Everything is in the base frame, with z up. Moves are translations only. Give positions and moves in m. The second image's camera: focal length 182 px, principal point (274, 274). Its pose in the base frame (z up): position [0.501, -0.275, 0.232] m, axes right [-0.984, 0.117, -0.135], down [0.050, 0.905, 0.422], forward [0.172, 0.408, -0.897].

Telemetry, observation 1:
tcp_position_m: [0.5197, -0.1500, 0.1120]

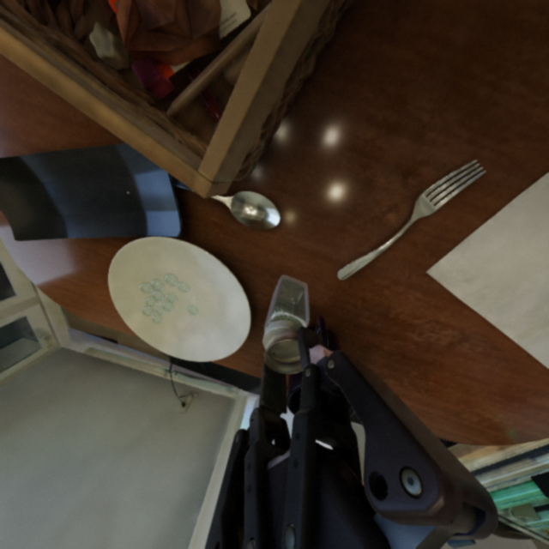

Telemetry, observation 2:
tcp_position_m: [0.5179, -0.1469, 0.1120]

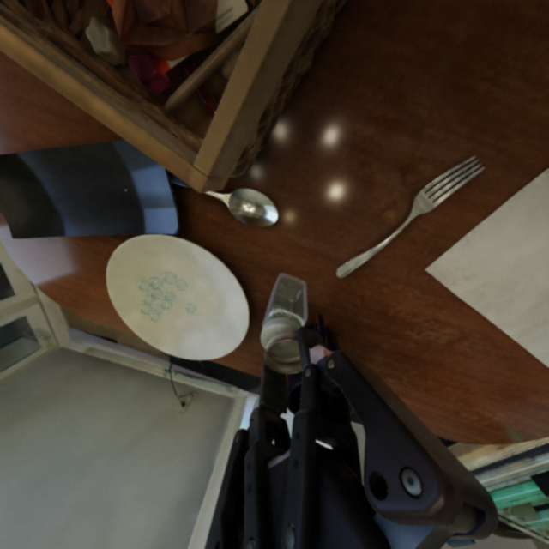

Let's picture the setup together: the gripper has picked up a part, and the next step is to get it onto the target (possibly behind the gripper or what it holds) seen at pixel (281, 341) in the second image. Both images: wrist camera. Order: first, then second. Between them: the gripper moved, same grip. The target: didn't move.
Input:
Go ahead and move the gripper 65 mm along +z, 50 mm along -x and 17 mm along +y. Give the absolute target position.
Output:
[0.4679, -0.1299, 0.1770]

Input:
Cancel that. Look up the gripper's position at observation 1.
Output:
[0.5197, -0.1500, 0.1120]
